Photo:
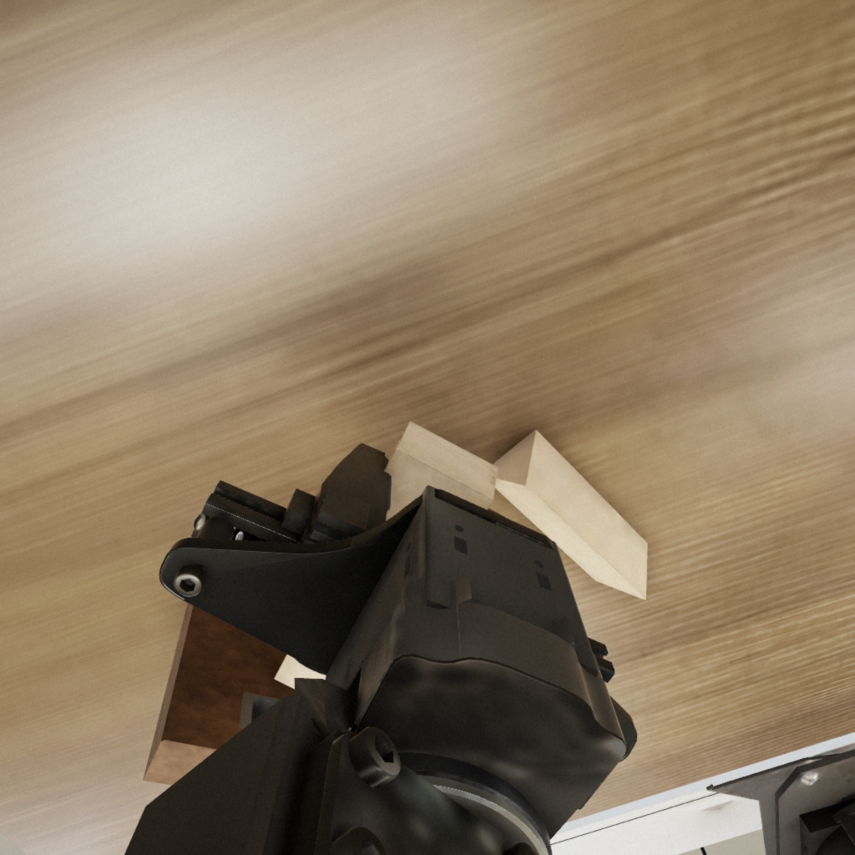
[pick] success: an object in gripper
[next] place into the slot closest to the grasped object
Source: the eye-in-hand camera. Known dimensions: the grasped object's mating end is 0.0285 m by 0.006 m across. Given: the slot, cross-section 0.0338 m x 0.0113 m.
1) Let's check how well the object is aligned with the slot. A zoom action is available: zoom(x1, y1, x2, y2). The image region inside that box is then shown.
zoom(120, 405, 570, 855)
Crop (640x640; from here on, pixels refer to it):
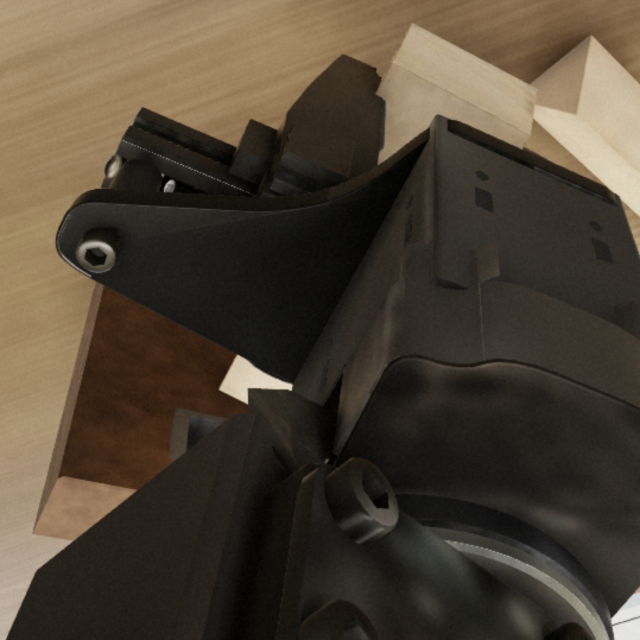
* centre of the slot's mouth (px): (259, 450)
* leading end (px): (278, 414)
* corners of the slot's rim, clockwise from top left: (190, 414), (327, 444), (328, 486), (185, 457)
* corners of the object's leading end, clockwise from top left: (223, 380), (338, 437), (334, 450), (217, 391)
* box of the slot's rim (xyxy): [185, 414, 328, 486]
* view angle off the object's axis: 48°
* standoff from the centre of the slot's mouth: 15.1 mm
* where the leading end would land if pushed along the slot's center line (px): (253, 459)

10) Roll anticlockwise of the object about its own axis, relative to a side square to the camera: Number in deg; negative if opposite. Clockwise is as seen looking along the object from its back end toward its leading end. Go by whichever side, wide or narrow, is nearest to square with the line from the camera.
+6

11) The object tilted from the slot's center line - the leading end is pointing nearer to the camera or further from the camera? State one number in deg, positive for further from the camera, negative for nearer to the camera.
-3

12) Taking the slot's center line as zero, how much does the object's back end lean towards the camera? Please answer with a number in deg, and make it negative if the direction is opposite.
-3

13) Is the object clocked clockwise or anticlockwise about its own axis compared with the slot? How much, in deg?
18° clockwise

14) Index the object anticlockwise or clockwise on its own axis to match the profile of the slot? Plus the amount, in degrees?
18° anticlockwise

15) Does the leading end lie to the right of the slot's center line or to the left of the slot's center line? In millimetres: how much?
0.3 mm left

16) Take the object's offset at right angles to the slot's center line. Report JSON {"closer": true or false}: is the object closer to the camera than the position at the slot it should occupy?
{"closer": true}

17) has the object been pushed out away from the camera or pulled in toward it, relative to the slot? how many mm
pulled in toward the camera, 2.9 mm
